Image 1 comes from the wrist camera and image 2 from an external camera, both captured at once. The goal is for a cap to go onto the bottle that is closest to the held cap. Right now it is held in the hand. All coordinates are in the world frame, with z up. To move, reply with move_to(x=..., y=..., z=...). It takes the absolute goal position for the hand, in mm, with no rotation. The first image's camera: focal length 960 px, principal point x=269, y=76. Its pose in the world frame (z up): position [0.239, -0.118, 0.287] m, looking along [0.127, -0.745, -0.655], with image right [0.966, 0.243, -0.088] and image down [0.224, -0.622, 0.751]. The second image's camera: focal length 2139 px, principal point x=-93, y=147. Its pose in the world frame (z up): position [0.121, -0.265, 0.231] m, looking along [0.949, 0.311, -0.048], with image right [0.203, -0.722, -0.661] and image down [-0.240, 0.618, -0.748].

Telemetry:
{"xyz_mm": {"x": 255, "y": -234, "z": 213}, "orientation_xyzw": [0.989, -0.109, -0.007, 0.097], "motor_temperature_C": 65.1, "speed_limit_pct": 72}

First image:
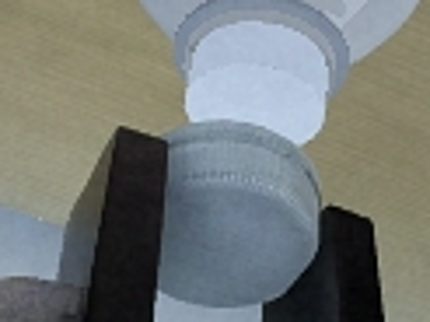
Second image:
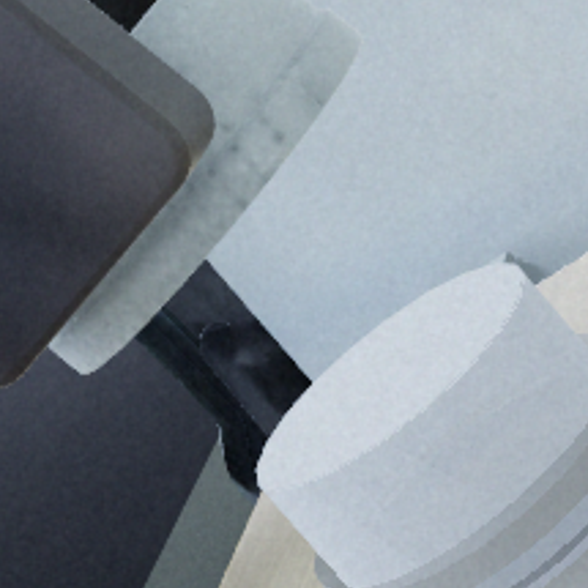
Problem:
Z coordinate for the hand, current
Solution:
213
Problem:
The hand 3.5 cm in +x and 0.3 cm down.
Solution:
move_to(x=290, y=-234, z=210)
